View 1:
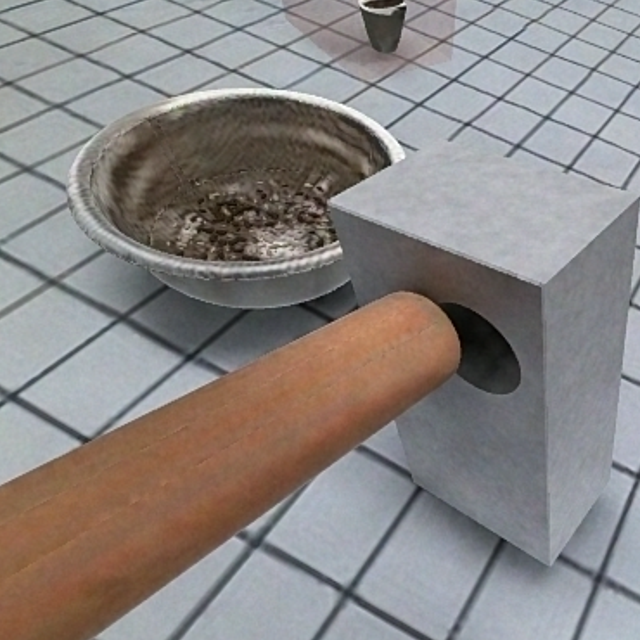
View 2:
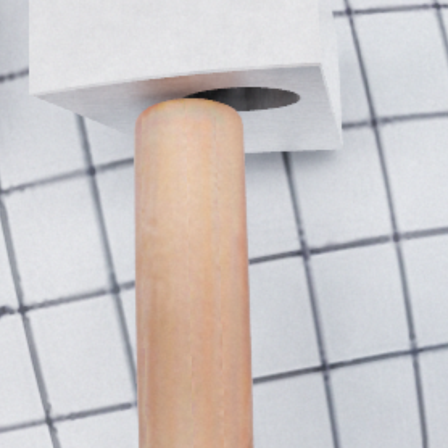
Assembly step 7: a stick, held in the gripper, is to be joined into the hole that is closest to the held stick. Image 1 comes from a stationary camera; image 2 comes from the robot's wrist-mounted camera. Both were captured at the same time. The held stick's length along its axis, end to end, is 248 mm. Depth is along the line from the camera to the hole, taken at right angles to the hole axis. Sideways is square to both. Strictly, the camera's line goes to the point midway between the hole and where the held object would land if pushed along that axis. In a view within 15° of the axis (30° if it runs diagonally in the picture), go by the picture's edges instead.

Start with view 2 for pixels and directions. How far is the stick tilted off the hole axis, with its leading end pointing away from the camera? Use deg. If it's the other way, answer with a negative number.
12.9

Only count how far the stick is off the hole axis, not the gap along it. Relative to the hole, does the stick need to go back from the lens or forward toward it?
Forward toward the lens, 1.2 mm.

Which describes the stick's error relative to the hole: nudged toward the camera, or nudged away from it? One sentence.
It's nudged away from the camera.

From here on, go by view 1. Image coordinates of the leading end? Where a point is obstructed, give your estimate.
(424, 333)

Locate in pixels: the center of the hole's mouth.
(472, 350)

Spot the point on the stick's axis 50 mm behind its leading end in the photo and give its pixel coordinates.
(254, 436)

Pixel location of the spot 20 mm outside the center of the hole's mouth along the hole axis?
(418, 399)

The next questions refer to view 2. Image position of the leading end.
(187, 114)

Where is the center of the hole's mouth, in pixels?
(240, 100)

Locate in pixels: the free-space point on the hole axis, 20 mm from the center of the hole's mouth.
(242, 177)

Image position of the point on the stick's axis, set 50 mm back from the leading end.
(192, 308)

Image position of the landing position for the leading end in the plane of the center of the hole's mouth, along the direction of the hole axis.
(187, 103)

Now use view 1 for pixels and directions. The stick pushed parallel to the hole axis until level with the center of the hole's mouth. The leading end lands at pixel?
(432, 327)

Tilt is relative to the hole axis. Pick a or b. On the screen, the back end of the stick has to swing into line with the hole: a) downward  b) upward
a

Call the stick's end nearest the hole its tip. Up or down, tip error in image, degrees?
Down 6.1°
